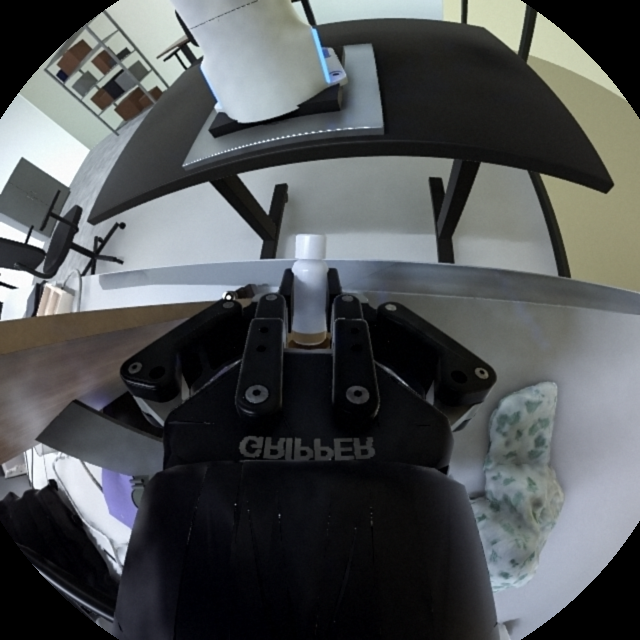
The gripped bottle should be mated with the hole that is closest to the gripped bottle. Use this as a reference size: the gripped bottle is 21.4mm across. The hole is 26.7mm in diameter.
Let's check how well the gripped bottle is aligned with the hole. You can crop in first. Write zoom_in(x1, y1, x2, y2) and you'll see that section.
zoom_in(230, 190, 410, 370)
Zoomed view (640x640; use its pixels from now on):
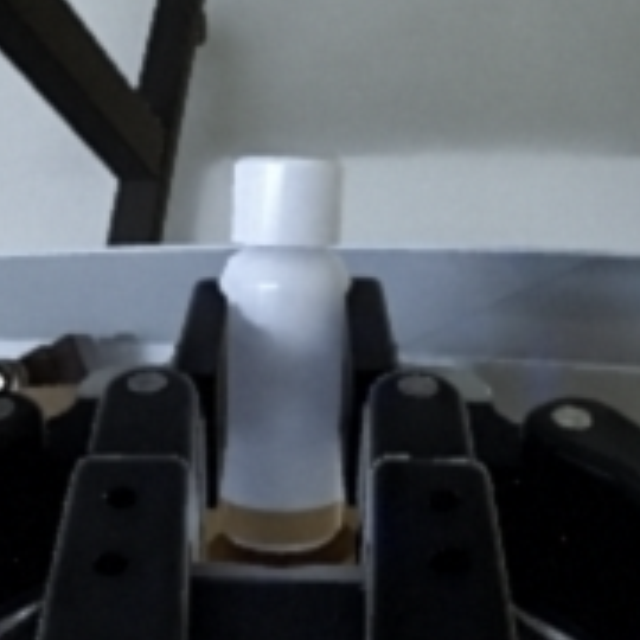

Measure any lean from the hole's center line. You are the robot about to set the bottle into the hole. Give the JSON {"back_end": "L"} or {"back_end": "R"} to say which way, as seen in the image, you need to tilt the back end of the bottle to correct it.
{"back_end": "L"}

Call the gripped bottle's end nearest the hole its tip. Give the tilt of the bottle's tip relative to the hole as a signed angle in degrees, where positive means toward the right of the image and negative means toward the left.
-7°

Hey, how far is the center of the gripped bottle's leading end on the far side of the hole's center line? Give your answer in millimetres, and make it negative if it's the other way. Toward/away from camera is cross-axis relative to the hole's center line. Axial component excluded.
0.7

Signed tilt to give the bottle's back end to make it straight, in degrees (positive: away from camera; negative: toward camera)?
-4°

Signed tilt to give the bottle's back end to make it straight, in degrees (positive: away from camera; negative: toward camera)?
-4°
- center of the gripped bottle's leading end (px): (278, 531)
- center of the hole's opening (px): (281, 545)
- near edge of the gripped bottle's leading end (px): (281, 554)
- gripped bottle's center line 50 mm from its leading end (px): (287, 240)
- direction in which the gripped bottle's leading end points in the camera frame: [-0.04, 0.96, 0.29]
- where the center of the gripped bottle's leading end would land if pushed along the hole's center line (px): (280, 543)
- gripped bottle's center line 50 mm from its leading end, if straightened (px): (251, 243)
